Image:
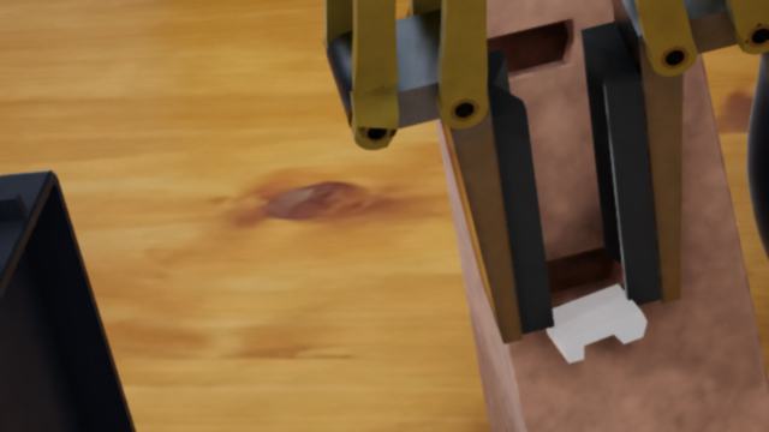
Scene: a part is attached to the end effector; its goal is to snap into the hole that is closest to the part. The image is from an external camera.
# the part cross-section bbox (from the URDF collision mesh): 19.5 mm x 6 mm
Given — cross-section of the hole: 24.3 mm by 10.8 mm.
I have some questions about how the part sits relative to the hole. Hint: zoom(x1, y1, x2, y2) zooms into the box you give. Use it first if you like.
zoom(440, 212, 660, 432)
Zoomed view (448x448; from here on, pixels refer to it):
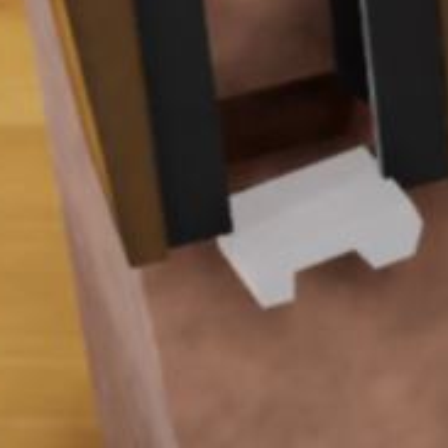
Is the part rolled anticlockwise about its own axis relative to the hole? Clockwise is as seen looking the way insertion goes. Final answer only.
Yes
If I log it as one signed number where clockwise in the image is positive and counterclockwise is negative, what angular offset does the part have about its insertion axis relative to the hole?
-7°
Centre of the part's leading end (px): [294, 198]
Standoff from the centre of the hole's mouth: 10 mm
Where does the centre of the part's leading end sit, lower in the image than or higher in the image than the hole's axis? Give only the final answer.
Lower
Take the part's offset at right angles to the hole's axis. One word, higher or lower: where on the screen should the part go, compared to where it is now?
higher
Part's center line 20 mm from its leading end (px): [335, 249]
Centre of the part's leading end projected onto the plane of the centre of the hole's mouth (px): [276, 181]
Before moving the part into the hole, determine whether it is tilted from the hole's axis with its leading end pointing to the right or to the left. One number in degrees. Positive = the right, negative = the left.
-2
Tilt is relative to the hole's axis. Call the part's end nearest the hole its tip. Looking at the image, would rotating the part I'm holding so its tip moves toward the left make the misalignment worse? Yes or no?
Yes
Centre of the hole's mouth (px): [279, 131]
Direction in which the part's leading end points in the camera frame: [-0.16, -0.25, 0.96]
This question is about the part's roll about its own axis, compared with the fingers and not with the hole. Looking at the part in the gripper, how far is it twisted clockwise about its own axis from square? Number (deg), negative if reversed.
-6
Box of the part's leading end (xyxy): [210, 149, 373, 246]
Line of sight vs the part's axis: 21°
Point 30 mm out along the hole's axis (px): [333, 182]
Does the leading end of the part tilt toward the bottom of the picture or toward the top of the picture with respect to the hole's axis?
Up
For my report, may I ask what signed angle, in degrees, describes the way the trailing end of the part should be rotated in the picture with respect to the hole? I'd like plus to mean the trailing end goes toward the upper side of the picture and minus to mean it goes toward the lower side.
+5°
